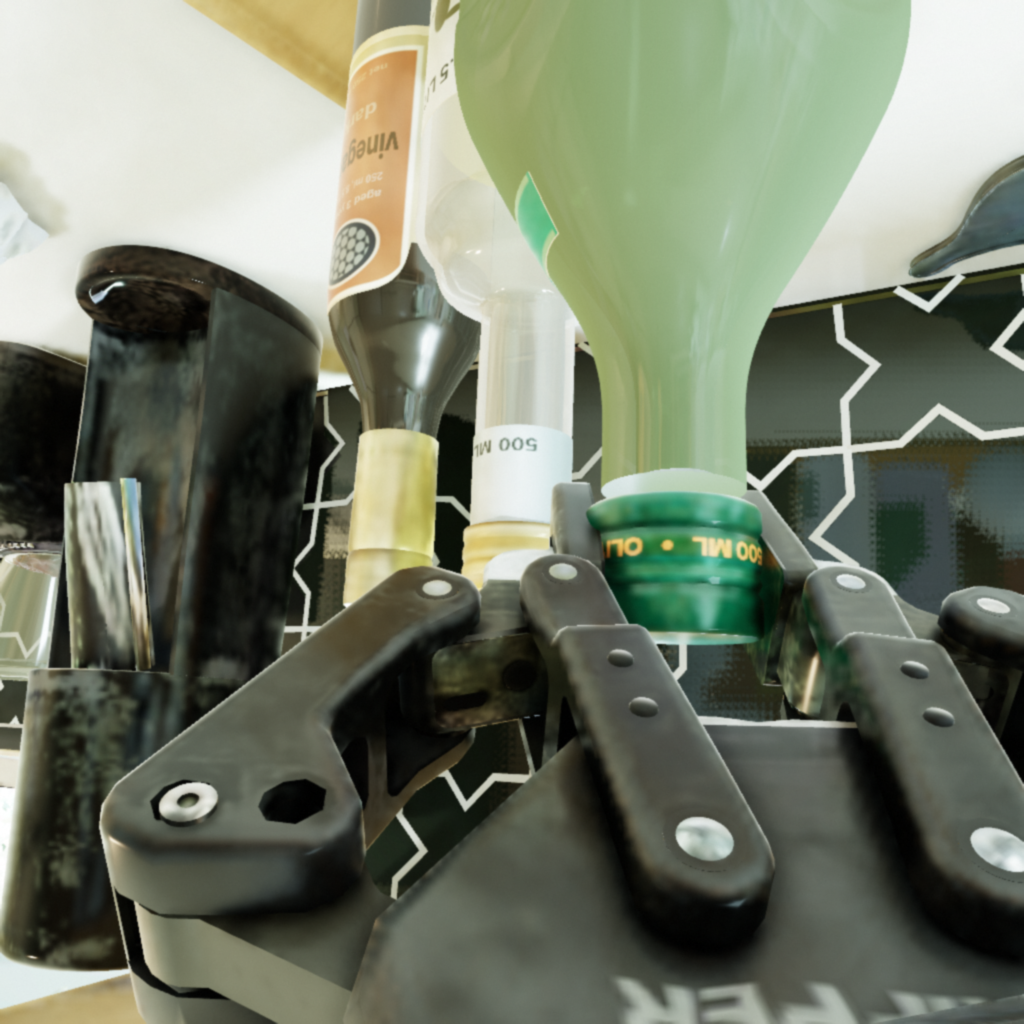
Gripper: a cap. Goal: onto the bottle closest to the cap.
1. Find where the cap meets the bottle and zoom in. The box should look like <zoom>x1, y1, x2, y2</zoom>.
<zoom>520, 410, 780, 670</zoom>
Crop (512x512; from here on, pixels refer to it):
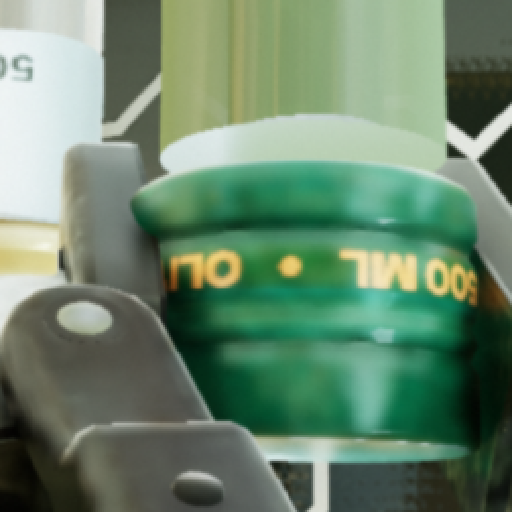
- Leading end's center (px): [299, 195]
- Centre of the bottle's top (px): [301, 160]
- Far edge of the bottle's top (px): [301, 195]
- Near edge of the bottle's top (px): [301, 119]
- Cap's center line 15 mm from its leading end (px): [299, 359]
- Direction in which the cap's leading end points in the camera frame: [0.04, -0.98, 0.21]
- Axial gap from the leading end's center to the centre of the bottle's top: 2 mm
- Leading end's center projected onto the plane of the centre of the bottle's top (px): [299, 171]
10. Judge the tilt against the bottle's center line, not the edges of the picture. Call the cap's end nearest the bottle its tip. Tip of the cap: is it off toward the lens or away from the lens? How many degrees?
Toward the lens, 2°
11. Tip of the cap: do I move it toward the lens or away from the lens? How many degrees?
Away from the lens, 2°
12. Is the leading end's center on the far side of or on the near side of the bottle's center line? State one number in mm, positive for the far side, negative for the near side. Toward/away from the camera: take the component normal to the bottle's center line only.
4
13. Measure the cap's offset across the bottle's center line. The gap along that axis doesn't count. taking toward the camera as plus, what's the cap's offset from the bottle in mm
-4 mm
